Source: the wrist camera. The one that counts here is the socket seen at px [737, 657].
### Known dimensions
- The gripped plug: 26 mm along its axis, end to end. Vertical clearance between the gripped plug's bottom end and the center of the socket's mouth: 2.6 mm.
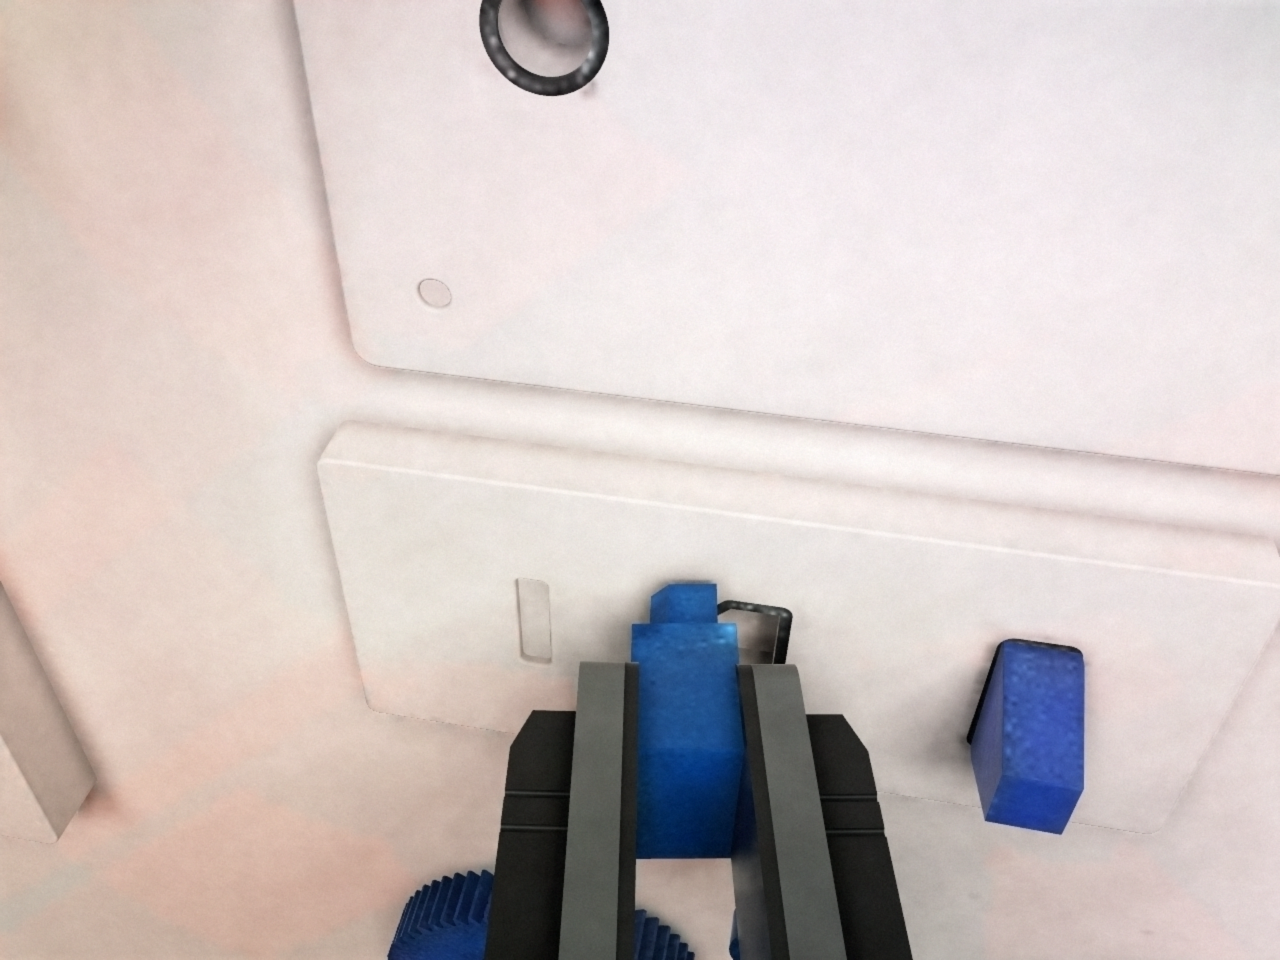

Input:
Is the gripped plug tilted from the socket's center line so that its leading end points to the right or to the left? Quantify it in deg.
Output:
10 degrees left

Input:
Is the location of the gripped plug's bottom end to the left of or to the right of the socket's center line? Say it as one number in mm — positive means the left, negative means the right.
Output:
7.8

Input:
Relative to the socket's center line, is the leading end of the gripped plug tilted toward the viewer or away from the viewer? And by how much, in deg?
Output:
1 degree away

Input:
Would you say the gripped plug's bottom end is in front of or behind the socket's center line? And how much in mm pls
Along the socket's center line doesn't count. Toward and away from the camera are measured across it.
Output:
6.5 mm in front

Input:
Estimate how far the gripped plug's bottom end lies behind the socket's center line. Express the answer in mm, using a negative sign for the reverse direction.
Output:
-6.5
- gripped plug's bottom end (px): [681, 629]
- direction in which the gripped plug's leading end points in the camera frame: [0.00, -0.65, 0.76]
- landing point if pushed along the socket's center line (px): [684, 614]
